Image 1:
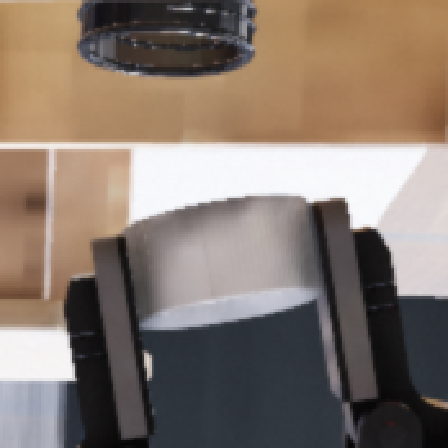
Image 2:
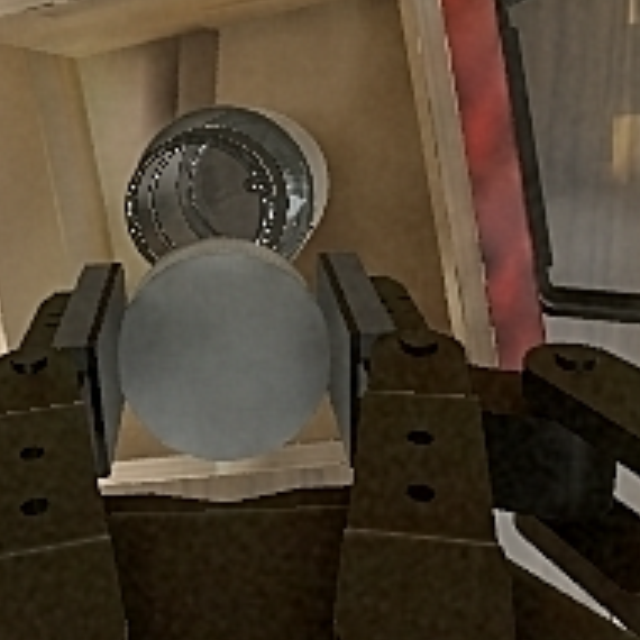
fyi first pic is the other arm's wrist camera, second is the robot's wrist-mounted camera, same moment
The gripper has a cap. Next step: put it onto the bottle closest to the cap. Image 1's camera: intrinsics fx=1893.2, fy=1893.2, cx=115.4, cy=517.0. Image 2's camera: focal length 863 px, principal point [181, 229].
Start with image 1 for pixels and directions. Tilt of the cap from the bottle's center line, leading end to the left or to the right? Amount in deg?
11.5 deg left
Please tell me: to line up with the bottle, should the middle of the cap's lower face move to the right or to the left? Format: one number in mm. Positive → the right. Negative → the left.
-10.1
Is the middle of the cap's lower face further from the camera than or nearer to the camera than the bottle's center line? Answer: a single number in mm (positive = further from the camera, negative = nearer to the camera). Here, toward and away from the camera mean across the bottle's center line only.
20.9
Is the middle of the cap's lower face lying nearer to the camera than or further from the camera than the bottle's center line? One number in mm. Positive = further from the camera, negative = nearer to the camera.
20.9
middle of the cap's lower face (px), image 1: [213, 217]
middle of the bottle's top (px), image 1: [165, 56]
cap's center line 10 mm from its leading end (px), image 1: [222, 267]
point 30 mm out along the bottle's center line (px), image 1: [160, 219]
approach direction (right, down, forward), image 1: [0.03, -1.00, 0.02]
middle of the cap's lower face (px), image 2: [222, 332]
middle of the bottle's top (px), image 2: [195, 210]
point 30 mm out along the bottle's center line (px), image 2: [158, 227]
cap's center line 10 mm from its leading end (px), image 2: [223, 346]
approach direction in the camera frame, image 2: [0.24, -0.12, 0.96]
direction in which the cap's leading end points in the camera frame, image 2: [0.04, -0.12, 0.99]
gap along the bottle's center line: 25.5 mm
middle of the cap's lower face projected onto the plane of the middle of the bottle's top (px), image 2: [244, 304]
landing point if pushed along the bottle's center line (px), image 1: [218, 86]
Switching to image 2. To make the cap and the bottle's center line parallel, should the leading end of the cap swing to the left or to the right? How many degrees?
11.5 deg right
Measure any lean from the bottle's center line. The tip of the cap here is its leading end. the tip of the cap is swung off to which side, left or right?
left
